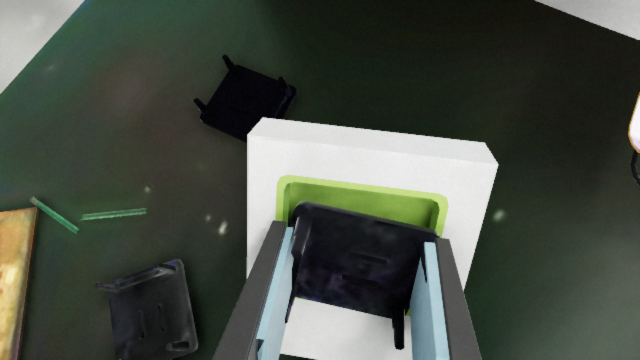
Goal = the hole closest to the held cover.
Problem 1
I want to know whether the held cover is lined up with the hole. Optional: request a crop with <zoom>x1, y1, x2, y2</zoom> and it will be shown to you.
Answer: <zoom>190, 30, 520, 360</zoom>
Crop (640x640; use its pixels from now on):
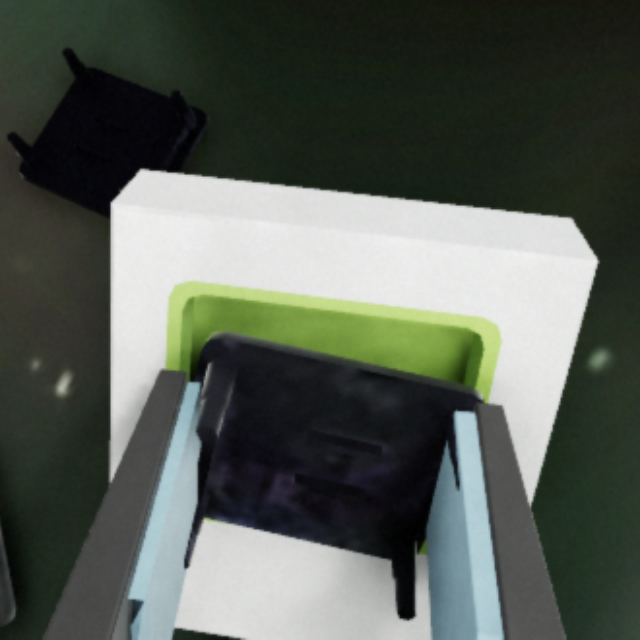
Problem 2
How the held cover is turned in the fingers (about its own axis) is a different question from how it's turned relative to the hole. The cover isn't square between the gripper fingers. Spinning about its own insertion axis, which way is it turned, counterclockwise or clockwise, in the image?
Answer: clockwise
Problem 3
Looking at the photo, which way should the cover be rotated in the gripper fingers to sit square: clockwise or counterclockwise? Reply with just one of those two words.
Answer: counterclockwise
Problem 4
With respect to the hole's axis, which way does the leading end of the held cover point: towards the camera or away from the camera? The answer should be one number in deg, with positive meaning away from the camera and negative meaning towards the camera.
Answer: -8
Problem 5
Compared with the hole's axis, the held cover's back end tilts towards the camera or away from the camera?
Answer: away
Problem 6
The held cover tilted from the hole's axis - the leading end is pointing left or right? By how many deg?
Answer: left, 1°
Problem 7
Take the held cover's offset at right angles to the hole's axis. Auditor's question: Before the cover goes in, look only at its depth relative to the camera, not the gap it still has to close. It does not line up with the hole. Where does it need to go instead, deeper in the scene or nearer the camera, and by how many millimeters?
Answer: Nearer the camera, 1 mm
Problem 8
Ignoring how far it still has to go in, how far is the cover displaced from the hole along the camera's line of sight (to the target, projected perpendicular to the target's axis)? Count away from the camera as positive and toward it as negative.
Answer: +1 mm
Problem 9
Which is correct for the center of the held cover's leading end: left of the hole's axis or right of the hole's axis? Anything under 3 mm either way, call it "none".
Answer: none
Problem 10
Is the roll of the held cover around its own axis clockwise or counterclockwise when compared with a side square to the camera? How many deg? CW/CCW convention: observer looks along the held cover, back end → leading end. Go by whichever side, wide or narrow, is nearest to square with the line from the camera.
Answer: clockwise, 10°
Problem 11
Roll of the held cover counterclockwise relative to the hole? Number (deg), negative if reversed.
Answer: -8
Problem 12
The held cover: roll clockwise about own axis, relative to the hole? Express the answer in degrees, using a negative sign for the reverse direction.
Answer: +8
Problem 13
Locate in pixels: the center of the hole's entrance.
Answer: (317,426)
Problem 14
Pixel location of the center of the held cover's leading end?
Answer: (319,448)
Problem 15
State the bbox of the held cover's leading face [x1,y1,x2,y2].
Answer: [172, 324, 490, 553]
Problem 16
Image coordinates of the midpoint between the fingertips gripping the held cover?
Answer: (320,458)
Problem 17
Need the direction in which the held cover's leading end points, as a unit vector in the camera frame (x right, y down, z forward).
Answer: [0.11, -0.54, 0.84]
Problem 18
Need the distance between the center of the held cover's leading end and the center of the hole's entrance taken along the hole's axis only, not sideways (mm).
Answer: 5 mm
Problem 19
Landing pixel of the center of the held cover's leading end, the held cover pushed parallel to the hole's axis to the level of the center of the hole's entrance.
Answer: (320,430)
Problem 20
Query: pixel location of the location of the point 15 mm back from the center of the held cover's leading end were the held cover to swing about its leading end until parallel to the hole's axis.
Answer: (313,506)
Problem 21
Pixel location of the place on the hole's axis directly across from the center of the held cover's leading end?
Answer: (316,443)
